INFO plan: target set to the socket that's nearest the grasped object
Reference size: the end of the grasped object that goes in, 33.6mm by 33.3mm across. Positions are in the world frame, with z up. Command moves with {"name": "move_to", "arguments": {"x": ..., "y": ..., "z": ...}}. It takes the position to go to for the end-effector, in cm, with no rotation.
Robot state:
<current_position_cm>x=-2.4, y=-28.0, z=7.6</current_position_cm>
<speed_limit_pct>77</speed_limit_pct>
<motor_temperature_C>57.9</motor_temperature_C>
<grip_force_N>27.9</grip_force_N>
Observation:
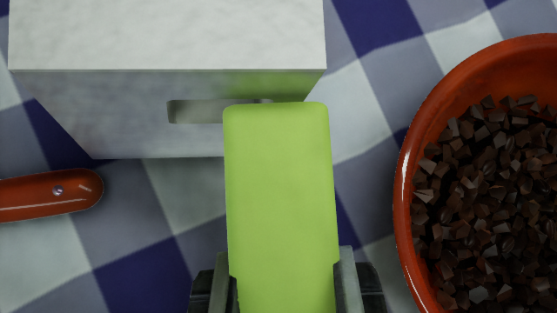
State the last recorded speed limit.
77%
